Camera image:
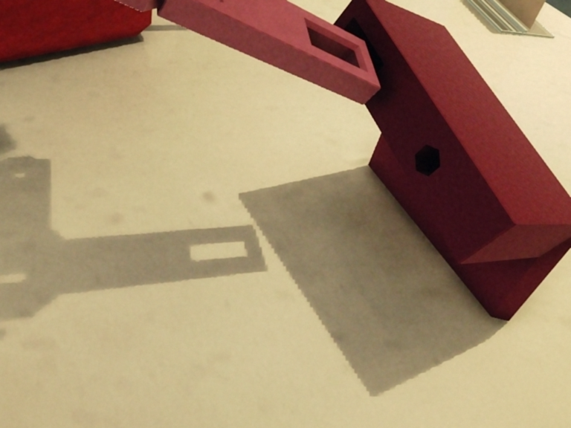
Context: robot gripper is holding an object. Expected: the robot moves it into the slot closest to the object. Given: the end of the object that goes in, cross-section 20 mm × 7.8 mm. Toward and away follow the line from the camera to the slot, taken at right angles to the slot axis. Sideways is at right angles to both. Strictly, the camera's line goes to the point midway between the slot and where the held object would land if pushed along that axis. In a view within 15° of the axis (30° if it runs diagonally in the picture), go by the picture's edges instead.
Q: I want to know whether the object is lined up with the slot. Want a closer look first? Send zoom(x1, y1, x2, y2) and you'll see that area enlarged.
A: zoom(140, 0, 480, 340)
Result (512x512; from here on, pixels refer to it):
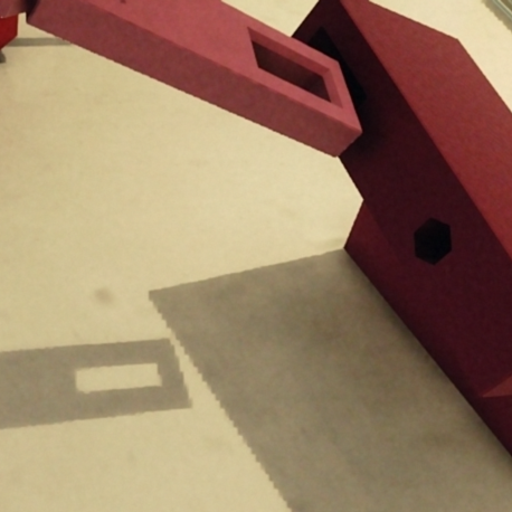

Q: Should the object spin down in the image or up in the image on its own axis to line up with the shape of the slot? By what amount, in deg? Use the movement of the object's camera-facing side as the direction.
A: 4° up

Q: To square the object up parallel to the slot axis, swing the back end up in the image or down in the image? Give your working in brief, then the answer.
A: Leading end at (337, 109)
30 mm back along its center line: (213, 50)
If it were straight, that would be at (223, 77)
The difference has a component of 23.7 px up in the image
At about 6.01 px/mm, that's 23.7 / 6.01 = 3.9 mm
Its back end leans asin(3.9 / 30) = 7° that way, so its leading end points down in the image
So: Down

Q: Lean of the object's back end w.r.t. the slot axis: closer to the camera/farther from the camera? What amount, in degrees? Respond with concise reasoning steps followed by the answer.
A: If it were straight, the object would be seen about 43° from end-on
It's seen about 53° from end-on
Its back end leans 53 - 43 = 10° farther from the camera, so its leading end points closer to the camera
So: 10° farther

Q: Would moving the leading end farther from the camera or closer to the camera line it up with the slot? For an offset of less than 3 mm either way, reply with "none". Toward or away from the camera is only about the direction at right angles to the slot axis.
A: Farther

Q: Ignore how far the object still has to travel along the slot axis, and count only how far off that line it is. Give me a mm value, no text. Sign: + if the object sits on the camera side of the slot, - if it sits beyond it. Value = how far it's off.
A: 8.1

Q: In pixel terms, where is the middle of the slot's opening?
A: (330, 76)

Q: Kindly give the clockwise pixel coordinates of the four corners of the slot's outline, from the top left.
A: (321, 24), (367, 96), (338, 129), (295, 57)

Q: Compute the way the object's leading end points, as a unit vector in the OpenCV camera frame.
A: [0.80, 0.20, 0.56]

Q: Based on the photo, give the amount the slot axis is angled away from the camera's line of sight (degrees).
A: 44

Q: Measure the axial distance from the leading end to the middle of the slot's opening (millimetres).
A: 3.7

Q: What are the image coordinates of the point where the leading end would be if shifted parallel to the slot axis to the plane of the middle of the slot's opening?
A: (349, 113)
